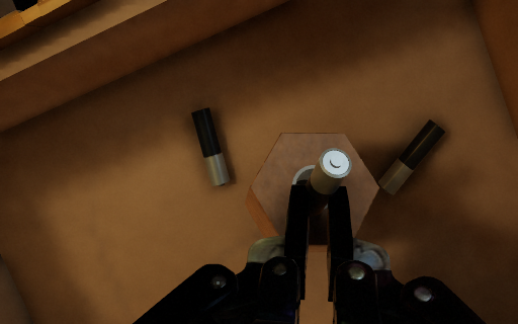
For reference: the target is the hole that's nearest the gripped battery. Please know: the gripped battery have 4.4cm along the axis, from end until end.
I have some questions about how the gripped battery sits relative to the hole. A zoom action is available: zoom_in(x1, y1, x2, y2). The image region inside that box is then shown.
zoom_in(250, 140, 380, 270)
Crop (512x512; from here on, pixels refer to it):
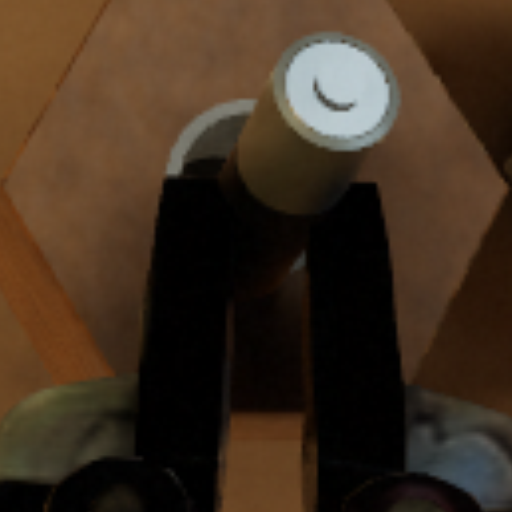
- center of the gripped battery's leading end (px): (237,252)
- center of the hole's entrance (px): (256,186)
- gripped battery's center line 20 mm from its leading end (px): (279,185)
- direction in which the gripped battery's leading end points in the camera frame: [-0.10, 0.39, 0.92]
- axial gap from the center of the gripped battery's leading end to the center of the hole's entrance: 0.7 mm
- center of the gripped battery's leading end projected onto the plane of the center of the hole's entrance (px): (236,253)

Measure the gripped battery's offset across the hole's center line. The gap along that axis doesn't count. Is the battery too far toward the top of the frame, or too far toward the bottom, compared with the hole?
Too far toward the bottom

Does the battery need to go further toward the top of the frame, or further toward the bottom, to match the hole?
Further toward the top

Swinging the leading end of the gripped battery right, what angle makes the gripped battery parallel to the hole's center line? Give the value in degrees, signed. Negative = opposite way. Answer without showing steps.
2

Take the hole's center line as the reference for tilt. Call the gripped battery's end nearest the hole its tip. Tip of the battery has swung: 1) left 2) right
1

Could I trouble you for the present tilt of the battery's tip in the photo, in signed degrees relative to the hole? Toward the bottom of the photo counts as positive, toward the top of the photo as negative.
+9°

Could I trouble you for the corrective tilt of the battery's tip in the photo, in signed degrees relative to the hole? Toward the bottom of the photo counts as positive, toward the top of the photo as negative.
-9°
